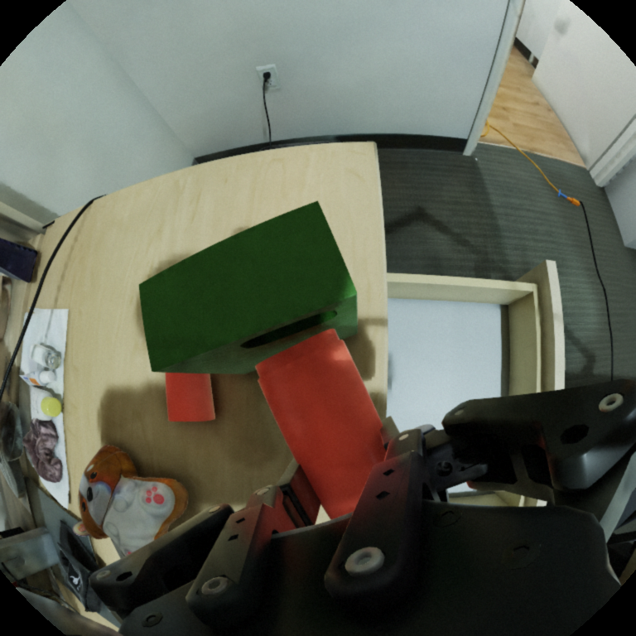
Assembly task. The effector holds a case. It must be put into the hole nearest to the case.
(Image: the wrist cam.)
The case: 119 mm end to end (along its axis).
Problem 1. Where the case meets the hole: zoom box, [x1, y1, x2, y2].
[110, 260, 420, 570]
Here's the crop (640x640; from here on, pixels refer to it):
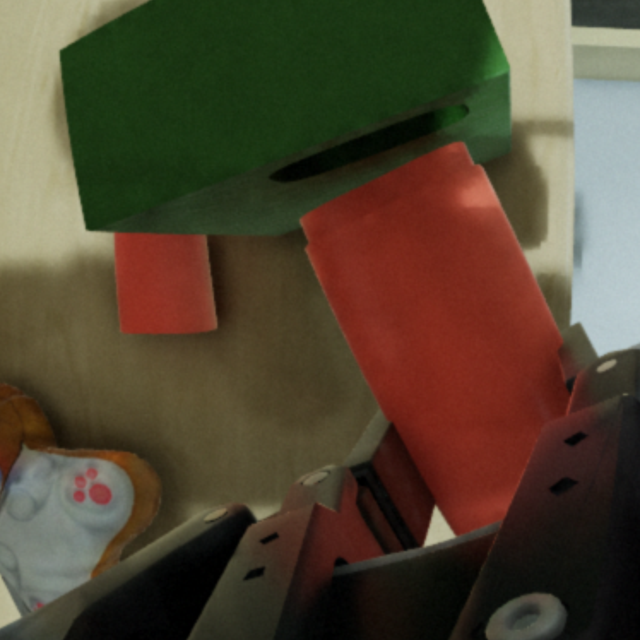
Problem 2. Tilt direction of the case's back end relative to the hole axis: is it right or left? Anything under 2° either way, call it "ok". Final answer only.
right
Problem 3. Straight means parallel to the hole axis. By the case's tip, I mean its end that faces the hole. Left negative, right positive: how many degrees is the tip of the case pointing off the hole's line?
-6°
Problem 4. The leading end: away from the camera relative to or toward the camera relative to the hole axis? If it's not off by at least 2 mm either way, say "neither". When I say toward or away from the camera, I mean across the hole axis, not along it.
away
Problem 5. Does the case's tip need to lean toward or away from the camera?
It needs to lean toward the camera.
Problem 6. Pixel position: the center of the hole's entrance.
(368, 146)
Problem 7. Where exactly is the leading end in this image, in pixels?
(382, 183)
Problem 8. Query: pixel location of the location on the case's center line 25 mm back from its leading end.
(430, 287)
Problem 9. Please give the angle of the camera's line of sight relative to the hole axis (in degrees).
78°
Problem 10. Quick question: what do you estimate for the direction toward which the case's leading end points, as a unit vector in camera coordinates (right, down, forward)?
[-0.42, -0.87, 0.24]
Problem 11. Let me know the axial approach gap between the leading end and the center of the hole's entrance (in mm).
6.6 mm
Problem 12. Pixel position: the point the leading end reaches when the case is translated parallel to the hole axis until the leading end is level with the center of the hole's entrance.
(373, 155)
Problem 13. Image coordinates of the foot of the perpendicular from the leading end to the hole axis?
(378, 176)
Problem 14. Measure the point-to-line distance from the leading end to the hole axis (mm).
10.7 mm
